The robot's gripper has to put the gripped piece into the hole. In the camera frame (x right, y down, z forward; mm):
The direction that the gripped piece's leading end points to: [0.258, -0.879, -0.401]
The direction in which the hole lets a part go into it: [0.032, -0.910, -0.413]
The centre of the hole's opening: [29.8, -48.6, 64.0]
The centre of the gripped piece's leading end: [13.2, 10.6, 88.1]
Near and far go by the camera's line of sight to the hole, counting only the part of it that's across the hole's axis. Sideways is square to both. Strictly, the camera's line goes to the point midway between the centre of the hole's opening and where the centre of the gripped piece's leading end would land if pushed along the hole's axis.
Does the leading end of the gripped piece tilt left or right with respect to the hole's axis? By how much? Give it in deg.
13 degrees right
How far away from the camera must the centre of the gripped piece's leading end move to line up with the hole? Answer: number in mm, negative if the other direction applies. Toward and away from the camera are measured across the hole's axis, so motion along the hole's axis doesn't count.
6.4
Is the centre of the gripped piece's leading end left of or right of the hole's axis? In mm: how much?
13.3 mm left
